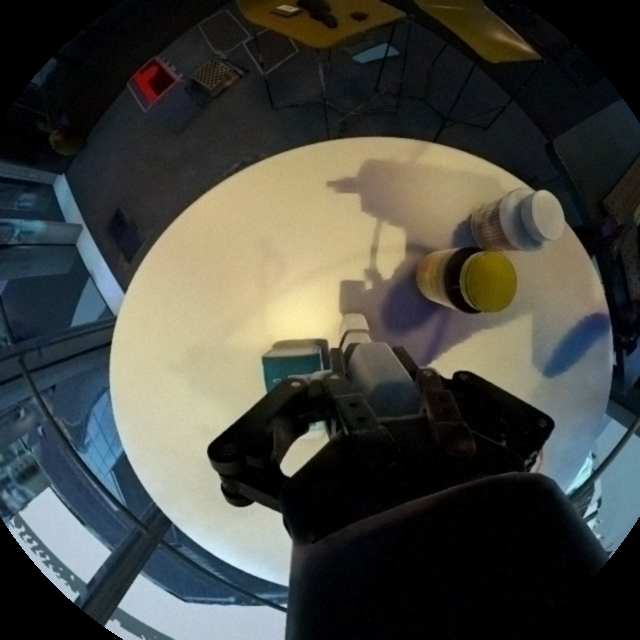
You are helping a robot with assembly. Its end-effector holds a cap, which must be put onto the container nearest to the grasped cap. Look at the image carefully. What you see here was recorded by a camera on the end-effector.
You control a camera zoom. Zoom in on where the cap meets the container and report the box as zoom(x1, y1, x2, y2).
zoom(310, 310, 440, 440)
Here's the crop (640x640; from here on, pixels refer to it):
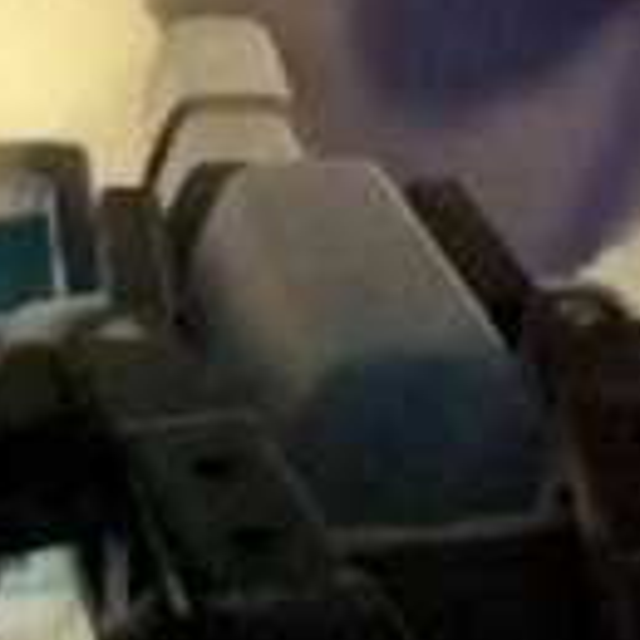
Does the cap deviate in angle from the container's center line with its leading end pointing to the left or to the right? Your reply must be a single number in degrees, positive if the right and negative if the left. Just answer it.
-6
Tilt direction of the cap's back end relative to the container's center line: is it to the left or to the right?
right
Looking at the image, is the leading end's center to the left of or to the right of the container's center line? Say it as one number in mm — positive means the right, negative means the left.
6
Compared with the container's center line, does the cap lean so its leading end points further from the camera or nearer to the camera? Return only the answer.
nearer
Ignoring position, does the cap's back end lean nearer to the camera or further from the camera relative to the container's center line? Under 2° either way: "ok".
further
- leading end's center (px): (294, 335)
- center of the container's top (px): (242, 310)
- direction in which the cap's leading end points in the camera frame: [-0.04, -0.28, 0.96]
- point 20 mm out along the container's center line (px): (251, 376)
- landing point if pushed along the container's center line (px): (286, 296)
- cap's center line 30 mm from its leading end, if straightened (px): (320, 458)
